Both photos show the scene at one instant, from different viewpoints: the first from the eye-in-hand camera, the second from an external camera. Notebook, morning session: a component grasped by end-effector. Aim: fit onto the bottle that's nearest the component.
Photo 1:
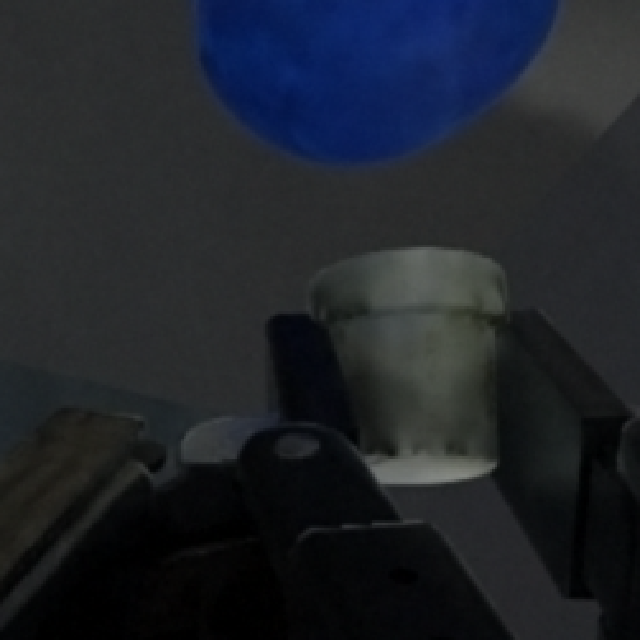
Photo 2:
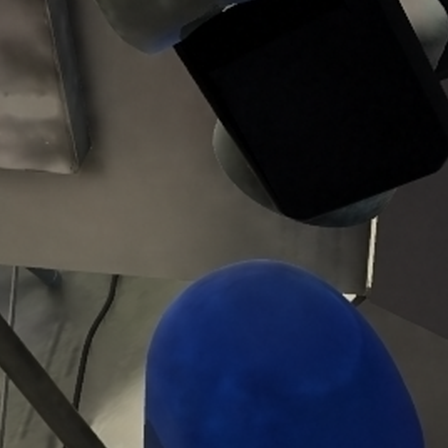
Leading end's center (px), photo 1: (404, 283)
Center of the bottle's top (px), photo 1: (399, 111)
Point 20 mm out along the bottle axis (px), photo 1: (413, 216)
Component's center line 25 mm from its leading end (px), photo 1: (419, 471)
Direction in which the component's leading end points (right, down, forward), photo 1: [0.00, -0.94, 0.33]
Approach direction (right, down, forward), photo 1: [0.04, -0.78, 0.62]
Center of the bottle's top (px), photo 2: (270, 299)
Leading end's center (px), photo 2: (302, 163)
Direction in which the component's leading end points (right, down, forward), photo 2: [-0.28, 0.62, 0.74]
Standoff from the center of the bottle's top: 27.0 mm
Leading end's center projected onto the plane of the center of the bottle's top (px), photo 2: (300, 310)
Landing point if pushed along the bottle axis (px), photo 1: (385, 138)

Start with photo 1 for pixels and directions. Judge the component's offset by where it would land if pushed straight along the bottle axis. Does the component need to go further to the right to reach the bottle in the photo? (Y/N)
Y

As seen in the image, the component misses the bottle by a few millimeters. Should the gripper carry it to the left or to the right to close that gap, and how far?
To the right, 2.3 mm

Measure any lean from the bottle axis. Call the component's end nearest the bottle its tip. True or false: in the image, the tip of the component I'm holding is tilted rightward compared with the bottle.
True

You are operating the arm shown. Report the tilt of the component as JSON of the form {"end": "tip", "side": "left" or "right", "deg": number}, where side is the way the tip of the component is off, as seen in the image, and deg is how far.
{"end": "tip", "side": "right", "deg": 3}

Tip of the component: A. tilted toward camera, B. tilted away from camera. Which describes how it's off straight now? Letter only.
A

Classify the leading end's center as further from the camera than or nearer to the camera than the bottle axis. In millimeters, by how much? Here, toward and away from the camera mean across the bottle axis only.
Further, 4.8 mm
